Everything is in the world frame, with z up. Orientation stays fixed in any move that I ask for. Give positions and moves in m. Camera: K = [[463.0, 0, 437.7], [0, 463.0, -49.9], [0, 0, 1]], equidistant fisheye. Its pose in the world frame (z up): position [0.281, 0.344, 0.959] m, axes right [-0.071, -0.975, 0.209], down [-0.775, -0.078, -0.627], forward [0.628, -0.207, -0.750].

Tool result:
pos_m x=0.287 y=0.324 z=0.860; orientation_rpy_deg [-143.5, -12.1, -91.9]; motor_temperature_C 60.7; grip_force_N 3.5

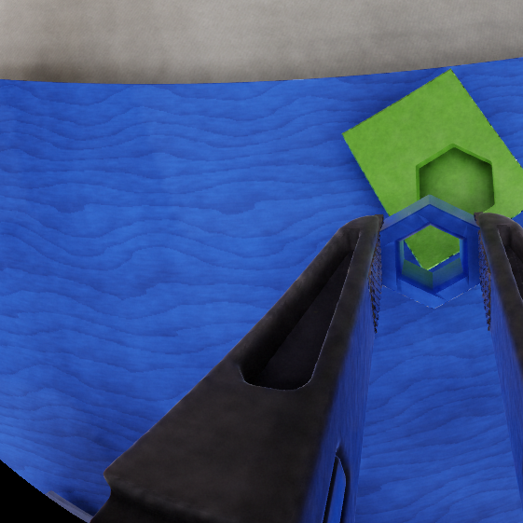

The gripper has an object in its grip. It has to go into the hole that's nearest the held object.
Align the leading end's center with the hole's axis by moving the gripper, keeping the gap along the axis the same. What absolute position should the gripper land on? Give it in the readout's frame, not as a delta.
x=0.302 y=0.320 z=0.863
